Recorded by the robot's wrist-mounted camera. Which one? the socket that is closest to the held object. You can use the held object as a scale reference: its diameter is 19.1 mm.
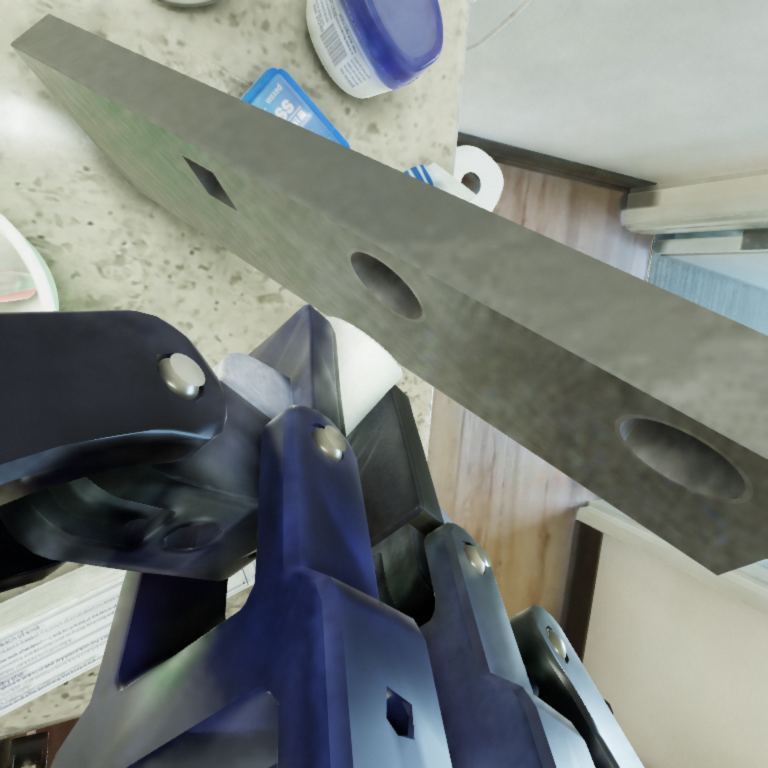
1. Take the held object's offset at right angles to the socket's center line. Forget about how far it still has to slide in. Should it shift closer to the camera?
No

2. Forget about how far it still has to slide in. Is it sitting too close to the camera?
Yes

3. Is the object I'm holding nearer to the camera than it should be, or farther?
It's nearer than it should be.

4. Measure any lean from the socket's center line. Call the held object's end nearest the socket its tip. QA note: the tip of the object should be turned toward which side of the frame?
Right

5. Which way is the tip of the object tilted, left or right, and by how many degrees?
Left, 4 degrees

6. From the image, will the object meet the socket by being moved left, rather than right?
Yes

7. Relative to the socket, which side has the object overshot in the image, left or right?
Right

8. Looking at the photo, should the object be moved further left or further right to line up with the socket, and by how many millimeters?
Further left, 4.8 mm
